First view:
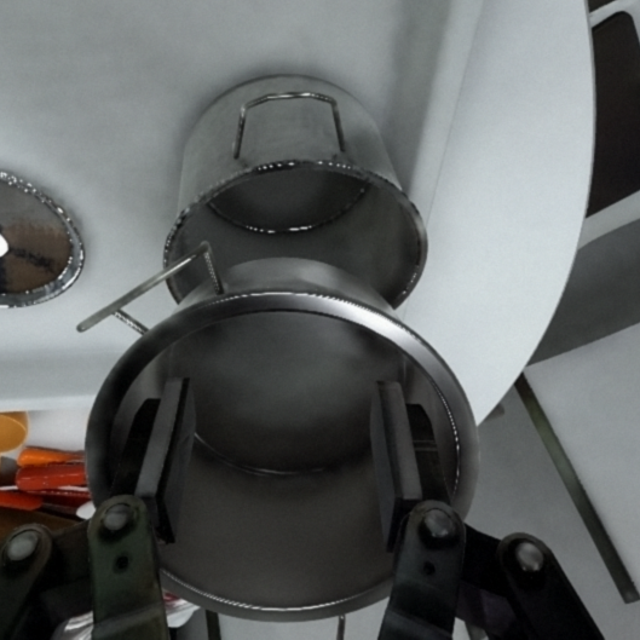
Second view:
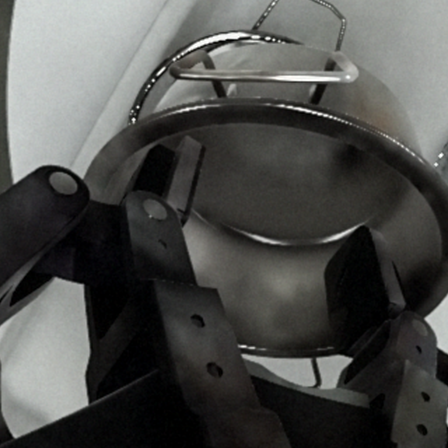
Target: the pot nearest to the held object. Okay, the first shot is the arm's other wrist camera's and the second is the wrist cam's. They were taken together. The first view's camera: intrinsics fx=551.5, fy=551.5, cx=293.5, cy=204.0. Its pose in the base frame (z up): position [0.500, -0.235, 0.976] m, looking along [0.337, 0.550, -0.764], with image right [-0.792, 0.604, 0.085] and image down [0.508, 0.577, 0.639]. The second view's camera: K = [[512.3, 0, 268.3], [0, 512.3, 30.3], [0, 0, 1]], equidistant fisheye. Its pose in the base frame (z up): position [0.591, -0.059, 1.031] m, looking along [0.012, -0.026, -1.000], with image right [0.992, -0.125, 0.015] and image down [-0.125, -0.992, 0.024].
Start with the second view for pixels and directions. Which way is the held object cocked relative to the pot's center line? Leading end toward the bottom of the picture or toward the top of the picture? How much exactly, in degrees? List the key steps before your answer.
Leading end at (283, 157)
50 mm back along its center line: (262, 281)
If it were straight, that would be at (293, 215)
The difference has a component of 73.9 px toward the bottom of the picture
At about 3.71 px/mm, that's 73.9 / 3.71 = 19.9 mm
Its back end leans asin(19.9 / 50) = 23° that way, so its leading end points toward the top of the picture
Answer: 23° up
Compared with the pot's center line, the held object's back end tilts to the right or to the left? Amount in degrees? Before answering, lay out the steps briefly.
Leading end at (283, 157)
50 mm back along its center line: (262, 281)
If it were straight, that would be at (293, 215)
The difference has a component of 30.0 px to the left
At about 4.25 px/mm, that's 30.0 / 4.25 = 7.1 mm
Its back end leans asin(7.1 / 50) = 8° that way, so its leading end points to the right
Answer: 8° left
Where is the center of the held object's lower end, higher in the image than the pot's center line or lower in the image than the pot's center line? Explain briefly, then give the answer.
Leading end at (283, 157), pot at (244, 154)
Gap along the axis ≈ 33.8 mm
Pushed straight in, it lands at (279, 134)
Its miss has a component of 20.4 px toward the top of the picture
Scale that way ≈ 2.49 px/mm
Offset = 20.4 / 2.49 = 8.2 mm
Answer: higher
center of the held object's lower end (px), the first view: (284, 374)
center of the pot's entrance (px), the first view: (298, 269)
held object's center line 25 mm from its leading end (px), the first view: (283, 422)
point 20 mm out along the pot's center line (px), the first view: (303, 313)
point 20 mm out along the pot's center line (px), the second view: (243, 169)
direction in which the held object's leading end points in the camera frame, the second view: [0.13, -0.42, 0.90]
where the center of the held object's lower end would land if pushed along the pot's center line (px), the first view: (278, 296)
